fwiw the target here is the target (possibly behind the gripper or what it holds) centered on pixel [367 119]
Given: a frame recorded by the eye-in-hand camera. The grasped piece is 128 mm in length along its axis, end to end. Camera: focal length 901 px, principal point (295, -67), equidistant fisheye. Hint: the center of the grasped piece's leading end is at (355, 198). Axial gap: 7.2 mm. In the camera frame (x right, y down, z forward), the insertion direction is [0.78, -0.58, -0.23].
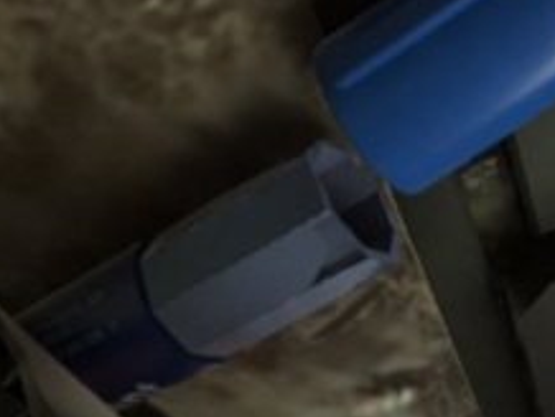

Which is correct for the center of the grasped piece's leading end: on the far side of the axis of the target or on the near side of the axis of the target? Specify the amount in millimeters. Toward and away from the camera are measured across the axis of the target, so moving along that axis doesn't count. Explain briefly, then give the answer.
Leading end at (355, 198), target at (367, 119)
Gap along the axis ≈ 7.2 mm
Pushed straight in, it lands at (404, 168)
Its miss has a component of 5.0 px to the far side
Scale that way ≈ 2.43 px/mm
Offset = 5.0 / 2.43 = 2.1 mm
=> Far side, 2.1 mm

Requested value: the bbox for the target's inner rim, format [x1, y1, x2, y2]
[316, 50, 415, 188]

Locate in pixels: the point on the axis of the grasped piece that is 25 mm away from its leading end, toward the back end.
(203, 288)

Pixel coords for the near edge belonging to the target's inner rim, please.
(343, 130)

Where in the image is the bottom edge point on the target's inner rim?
(412, 188)

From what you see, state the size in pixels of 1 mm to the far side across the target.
2.5

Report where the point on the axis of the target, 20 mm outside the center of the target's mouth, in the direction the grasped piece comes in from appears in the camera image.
(235, 202)
